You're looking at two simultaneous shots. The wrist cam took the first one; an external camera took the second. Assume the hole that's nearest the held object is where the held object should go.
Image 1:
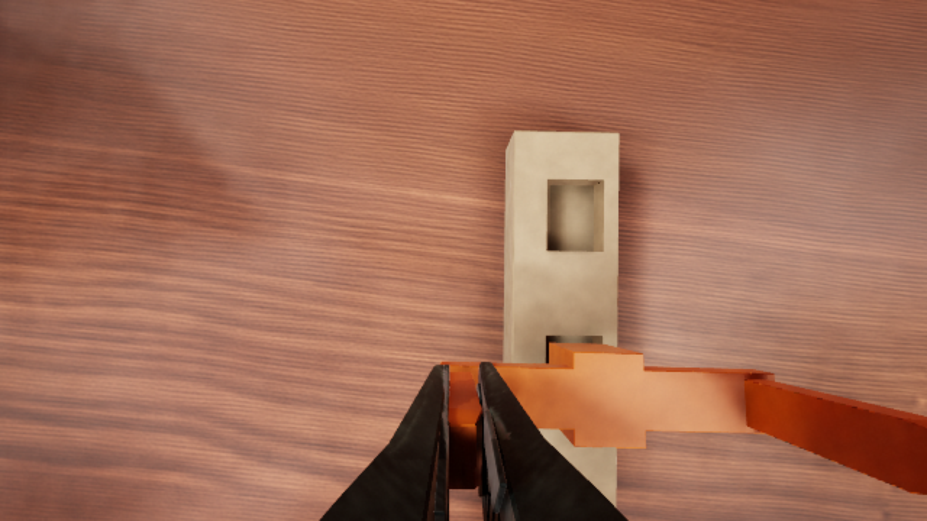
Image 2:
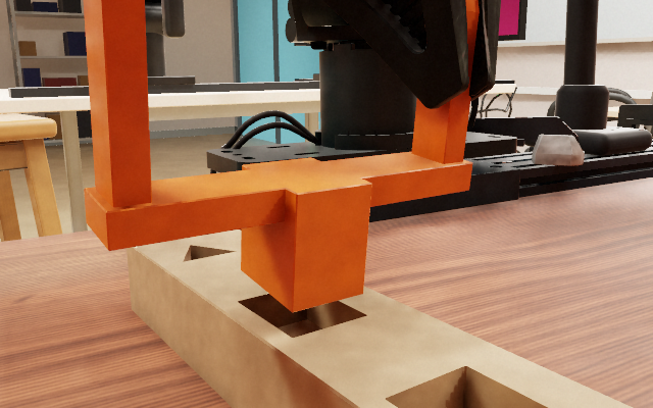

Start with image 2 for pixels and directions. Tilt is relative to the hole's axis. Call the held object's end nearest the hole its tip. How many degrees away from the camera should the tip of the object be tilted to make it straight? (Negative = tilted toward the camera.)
-5.5°
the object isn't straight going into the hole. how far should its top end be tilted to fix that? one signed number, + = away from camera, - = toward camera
+5.5°
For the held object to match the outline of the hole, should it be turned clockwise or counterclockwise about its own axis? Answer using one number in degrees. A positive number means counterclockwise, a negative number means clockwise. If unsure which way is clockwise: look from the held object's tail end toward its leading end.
+1.1
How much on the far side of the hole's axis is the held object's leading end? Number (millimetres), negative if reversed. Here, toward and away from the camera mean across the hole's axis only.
+1.6
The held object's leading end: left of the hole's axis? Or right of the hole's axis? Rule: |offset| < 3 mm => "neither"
neither
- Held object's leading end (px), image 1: (577, 380)
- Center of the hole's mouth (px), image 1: (574, 371)
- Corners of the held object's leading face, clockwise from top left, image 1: (548, 342), (604, 344), (606, 418), (548, 417)
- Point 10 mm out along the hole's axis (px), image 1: (582, 379)
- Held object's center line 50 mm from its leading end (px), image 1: (641, 418)
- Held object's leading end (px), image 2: (300, 282)
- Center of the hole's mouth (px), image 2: (300, 308)
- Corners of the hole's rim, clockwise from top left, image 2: (236, 301), (306, 284), (367, 315), (292, 338)
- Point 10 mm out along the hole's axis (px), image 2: (299, 273)
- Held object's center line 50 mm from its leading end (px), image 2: (308, 96)
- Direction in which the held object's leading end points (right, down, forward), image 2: [-0.05, 0.95, 0.31]
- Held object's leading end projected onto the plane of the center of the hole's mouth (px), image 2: (300, 305)
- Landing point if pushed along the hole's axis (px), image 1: (571, 375)
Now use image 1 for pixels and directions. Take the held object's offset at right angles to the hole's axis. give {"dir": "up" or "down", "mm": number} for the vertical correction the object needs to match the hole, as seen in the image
{"dir": "up", "mm": 1.3}
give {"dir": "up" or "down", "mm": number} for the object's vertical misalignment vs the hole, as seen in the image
{"dir": "down", "mm": 1.3}
